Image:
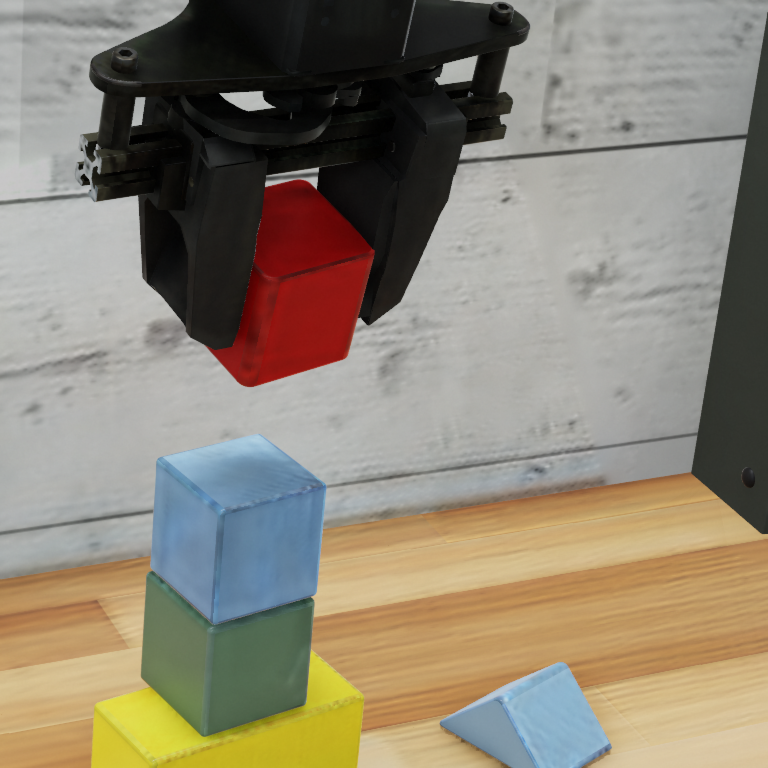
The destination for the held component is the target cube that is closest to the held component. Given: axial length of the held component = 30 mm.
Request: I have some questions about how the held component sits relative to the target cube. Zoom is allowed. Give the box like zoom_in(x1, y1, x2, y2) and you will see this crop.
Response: zoom_in(80, 40, 530, 490)
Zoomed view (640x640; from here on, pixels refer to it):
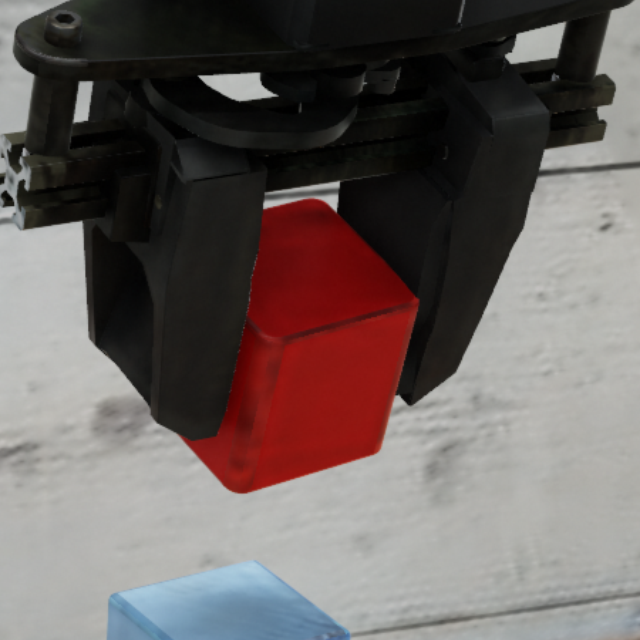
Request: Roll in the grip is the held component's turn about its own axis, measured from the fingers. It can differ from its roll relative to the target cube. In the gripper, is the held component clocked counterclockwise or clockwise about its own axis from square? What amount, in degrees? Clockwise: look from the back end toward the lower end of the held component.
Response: 6° counterclockwise
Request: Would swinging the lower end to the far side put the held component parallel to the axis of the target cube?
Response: no
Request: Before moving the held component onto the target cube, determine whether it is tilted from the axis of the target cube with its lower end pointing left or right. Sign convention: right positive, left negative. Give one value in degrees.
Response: -7
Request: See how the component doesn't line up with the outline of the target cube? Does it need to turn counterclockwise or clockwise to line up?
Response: clockwise
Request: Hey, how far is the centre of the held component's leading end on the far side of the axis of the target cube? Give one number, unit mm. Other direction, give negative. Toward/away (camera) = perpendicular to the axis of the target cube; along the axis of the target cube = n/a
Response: -4.2
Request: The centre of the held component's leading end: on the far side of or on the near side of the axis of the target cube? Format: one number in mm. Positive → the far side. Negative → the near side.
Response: -4.2
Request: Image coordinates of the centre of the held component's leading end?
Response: (259,419)
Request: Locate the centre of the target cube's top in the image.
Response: (229,611)
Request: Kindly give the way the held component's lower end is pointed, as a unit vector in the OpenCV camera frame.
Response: [-0.21, 0.75, 0.62]
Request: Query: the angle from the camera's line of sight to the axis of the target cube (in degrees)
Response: 62
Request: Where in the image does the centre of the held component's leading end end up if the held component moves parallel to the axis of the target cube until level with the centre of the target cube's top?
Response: (243,624)
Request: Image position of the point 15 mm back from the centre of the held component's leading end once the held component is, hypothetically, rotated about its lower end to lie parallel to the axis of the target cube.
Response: (266,331)
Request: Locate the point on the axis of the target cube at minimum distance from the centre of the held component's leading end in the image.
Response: (244,407)
